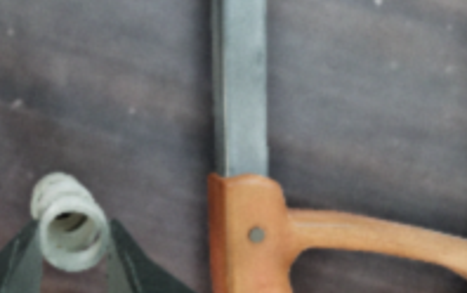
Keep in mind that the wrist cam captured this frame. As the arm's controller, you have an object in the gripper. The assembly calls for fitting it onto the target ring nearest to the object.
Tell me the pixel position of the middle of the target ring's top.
(67, 222)

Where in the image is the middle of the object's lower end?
(74, 227)

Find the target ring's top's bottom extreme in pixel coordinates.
(67, 253)

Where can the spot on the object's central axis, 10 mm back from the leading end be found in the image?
(73, 238)

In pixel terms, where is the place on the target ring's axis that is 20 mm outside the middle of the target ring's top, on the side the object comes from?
(71, 239)

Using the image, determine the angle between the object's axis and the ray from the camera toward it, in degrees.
19°

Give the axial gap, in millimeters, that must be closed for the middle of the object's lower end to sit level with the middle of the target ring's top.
Can't tell exactly when looking along the axis: probably 0 to 16 mm. A side view would settle it.

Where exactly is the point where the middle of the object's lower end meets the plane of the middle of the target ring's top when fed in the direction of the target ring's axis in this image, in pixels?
(73, 223)

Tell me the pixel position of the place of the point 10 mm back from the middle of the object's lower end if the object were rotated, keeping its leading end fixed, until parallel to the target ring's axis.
(76, 236)

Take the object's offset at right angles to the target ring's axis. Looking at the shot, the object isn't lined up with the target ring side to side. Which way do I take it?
Left

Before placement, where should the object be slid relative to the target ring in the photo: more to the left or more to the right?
It should be slid more to the left.

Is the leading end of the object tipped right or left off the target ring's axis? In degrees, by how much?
Right, 5°

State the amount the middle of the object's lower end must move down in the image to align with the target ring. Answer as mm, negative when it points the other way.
-0.4

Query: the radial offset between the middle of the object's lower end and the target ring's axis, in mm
1.8 mm
